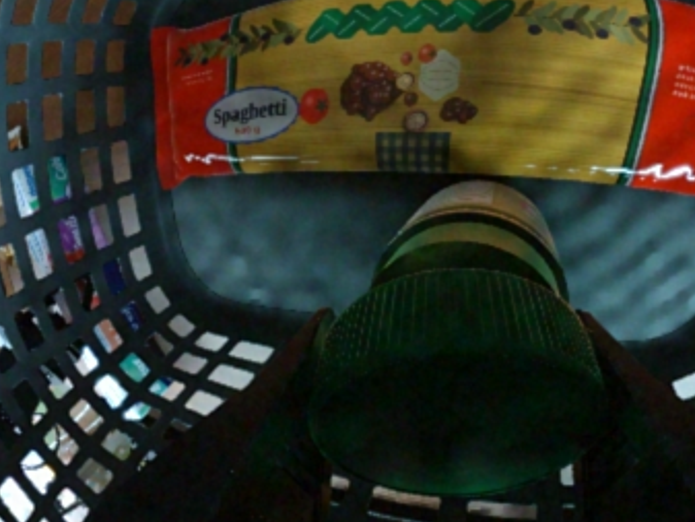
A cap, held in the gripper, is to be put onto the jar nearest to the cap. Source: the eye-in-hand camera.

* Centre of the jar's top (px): (461, 341)
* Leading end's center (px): (456, 377)
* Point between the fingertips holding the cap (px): (455, 327)
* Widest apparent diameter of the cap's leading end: 265 px
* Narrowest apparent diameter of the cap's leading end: 174 px
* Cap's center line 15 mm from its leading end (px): (458, 429)
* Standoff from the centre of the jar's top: 15 mm
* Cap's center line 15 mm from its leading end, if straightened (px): (447, 420)
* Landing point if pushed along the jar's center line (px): (463, 344)
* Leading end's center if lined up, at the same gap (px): (454, 375)

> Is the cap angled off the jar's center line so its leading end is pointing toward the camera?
Yes

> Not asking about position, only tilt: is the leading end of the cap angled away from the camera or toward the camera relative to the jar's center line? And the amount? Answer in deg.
11° toward

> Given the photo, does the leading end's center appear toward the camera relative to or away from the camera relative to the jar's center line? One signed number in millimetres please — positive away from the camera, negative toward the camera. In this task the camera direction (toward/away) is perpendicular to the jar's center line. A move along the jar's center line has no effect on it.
1
